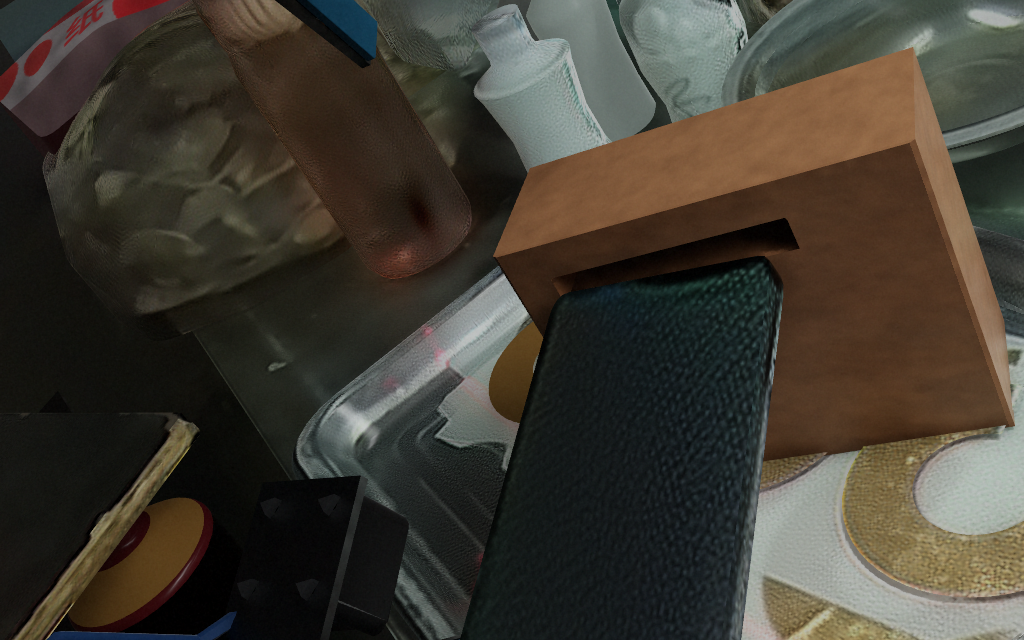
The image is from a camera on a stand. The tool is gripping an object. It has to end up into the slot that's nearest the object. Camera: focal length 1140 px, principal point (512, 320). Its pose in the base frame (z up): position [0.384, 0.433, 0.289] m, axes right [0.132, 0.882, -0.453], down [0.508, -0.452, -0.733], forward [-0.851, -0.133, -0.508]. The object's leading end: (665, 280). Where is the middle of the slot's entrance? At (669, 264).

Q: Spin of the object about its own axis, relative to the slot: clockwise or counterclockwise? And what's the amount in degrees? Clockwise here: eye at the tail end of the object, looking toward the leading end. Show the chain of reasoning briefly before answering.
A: Across its leading end, its midline runs from (569, 298) to (772, 261)
Matched to the slot, that would run from (567, 295) to (774, 264)
So it's rolled about 3° counterclockwise
=> counterclockwise, 3°
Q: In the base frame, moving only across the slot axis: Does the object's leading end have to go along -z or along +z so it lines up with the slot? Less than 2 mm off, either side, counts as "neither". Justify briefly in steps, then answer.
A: Move right ≈ 0.1 mm, along [0.35, 0.77, -0.54]
Move to the far side ≈ 0.5 mm, along [-0.22, -0.49, -0.84]
z: 0.1 × -0.54 + 0.5 × -0.84 = -0.5 mm
=> neither
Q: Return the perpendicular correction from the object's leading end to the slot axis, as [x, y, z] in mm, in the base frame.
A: [-0.1, -0.1, -0.5]
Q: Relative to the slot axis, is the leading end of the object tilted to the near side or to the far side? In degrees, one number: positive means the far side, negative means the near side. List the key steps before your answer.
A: Leading end at (665, 280)
50 mm back along its center line: (635, 422)
If it were straight, that would be at (638, 394)
The difference has a component of 32.3 px to the far side
At about 2.47 px/mm, that's 32.3 / 2.47 = 13.1 mm
Its tail end leans asin(13.1 / 50) = 15° that way, so its leading end points to the near side
=> -15
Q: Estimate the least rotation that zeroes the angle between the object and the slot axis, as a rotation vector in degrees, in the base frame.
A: [-6, -12, 7]
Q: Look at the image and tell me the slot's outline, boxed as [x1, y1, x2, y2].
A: [550, 217, 799, 305]
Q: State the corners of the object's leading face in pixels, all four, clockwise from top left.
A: (562, 290), (766, 252), (779, 270), (576, 306)
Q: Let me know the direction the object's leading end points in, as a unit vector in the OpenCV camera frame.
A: [0.24, -0.82, 0.52]
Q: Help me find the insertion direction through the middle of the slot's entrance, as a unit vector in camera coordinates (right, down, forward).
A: [0.24, -0.65, 0.72]
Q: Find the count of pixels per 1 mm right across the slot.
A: 3.2
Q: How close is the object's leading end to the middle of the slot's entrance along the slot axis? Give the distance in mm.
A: 8.9 mm
